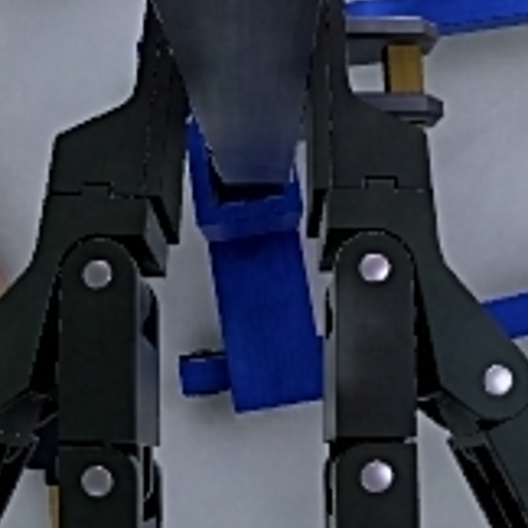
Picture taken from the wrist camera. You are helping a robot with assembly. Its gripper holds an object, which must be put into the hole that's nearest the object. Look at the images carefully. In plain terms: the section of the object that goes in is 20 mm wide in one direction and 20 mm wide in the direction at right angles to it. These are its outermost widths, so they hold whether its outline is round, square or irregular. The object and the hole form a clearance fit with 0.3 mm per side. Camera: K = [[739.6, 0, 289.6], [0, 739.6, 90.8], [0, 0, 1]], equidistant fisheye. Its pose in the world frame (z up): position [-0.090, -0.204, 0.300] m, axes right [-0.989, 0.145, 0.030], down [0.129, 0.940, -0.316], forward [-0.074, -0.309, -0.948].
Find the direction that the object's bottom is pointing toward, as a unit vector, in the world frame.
[-0.01, -0.02, -1.00]

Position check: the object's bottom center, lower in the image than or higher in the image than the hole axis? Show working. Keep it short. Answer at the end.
Bottom at [256, 149], hole at [242, 166]
Gap along the axis ≈ 13.5 mm
Pushed straight in, it lands at [257, 160]
Its miss has a component of 6.3 px toward the top of the picture
Scale that way ≈ 3.26 px/mm
Offset = 6.3 / 3.26 = 1.9 mm
Answer: Higher

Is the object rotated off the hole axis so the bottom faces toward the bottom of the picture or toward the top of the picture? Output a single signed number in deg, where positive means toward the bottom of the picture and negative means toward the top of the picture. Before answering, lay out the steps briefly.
Bottom at [256, 149]
50 mm back along its center line: [252, 99]
If it were straight, that would be at [253, 93]
The difference has a component of 5.6 px toward the bottom of the picture
At about 4.39 px/mm, that's 5.6 / 4.39 = 1.3 mm
Its top leans asin(1.3 / 50) = 1° that way, so its bottom points toward the top of the picture
Answer: -1

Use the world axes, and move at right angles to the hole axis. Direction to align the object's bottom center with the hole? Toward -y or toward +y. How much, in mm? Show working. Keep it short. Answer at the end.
Move to the right ≈ -4.4 mm, along [-0.99, 0.15, 0.00]
Move toward the bottom of the picture ≈ 1.9 mm, along [0.15, 0.99, 0.00]
y: -4.4 × 0.15 + 1.9 × 0.99 = 1.2 mm
Answer: +y, 1.2 mm

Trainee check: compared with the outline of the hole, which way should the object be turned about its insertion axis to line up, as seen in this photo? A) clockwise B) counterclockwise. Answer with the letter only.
B

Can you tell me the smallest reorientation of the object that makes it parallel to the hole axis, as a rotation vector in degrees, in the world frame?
[1, -1, 0]

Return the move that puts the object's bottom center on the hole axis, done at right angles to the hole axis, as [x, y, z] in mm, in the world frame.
[4.6, 1.3, 0.0]

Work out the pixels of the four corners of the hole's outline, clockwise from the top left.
[202, 137], [271, 127], [283, 195], [212, 206]

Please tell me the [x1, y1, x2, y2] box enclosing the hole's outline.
[202, 127, 283, 206]

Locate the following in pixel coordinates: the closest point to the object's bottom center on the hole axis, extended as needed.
[240, 155]

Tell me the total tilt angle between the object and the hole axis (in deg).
1°
